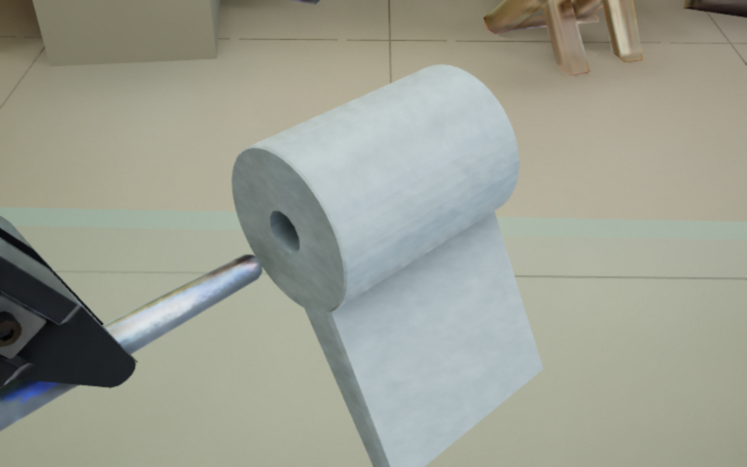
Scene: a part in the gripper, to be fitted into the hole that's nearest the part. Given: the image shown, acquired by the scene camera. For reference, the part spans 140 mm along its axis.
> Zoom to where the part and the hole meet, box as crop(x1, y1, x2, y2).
crop(160, 160, 360, 360)
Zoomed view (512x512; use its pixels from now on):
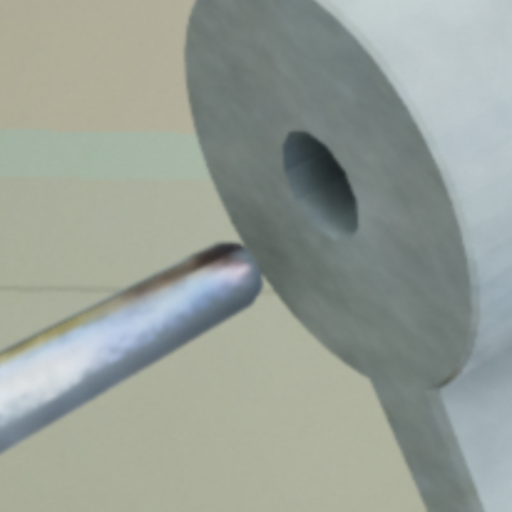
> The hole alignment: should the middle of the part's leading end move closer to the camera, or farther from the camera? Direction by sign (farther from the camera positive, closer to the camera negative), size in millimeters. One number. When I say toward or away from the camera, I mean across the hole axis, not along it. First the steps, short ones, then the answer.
Leading end at (250, 265), hole at (319, 186)
Gap along the axis ≈ 5.6 mm
Pushed straight in, it lands at (295, 240)
Its miss has a component of 47.0 px farther from the camera
Scale that way ≈ 4.55 px/mm
Offset = 47.0 / 4.55 = 10.3 mm
=> -10.3
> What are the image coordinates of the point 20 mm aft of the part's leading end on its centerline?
(75, 360)
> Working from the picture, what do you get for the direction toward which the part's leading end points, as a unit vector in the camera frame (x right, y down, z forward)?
[0.73, -0.42, 0.54]
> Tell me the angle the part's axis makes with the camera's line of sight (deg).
66°
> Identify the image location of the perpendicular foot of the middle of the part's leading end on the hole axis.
(272, 211)
